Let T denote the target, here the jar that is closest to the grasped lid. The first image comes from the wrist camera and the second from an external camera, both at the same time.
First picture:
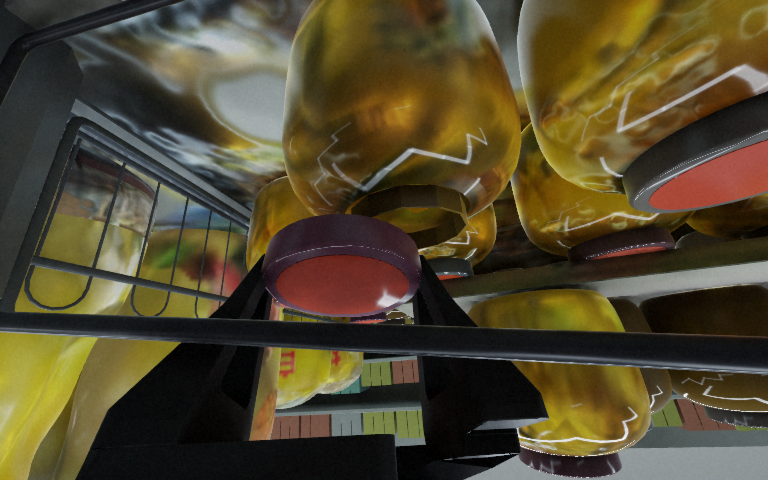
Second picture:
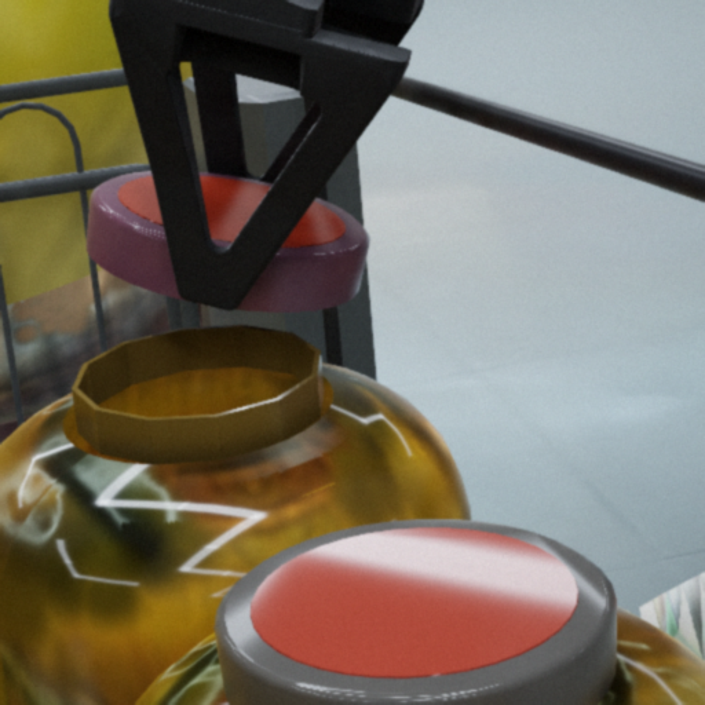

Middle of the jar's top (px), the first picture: (409, 232)
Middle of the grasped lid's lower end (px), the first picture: (345, 261)
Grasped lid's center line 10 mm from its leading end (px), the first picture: (344, 280)
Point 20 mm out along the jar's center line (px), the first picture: (413, 269)
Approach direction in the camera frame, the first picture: [-0.08, -0.93, 0.36]
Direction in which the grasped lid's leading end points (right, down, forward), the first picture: [-0.05, -0.81, 0.58]
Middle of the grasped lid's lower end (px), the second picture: (223, 263)
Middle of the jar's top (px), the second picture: (197, 369)
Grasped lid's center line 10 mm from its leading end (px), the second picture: (229, 227)
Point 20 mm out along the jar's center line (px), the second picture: (189, 294)
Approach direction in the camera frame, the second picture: [0.07, 0.93, 0.36]
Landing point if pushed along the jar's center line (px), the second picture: (229, 319)
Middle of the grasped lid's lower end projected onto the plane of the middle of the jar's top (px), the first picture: (344, 232)

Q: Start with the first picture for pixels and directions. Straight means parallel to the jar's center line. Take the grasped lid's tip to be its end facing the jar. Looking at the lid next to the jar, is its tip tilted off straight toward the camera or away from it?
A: Its tip is tilted off away from the camera.

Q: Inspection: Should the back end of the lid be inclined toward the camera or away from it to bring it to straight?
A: The back end should be inclined 14° away from the camera.

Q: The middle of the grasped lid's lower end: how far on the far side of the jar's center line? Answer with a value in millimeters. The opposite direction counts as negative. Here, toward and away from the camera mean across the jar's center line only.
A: -8

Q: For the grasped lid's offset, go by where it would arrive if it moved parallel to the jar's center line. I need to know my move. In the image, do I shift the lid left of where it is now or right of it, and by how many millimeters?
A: Right of it, 34 mm

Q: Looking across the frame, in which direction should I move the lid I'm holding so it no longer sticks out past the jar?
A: To the right.

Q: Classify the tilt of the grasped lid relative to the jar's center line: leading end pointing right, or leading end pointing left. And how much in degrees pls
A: 1° right

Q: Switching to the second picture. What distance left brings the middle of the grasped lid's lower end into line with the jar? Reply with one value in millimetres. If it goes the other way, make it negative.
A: +10

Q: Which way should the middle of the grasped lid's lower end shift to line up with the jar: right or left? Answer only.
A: Left
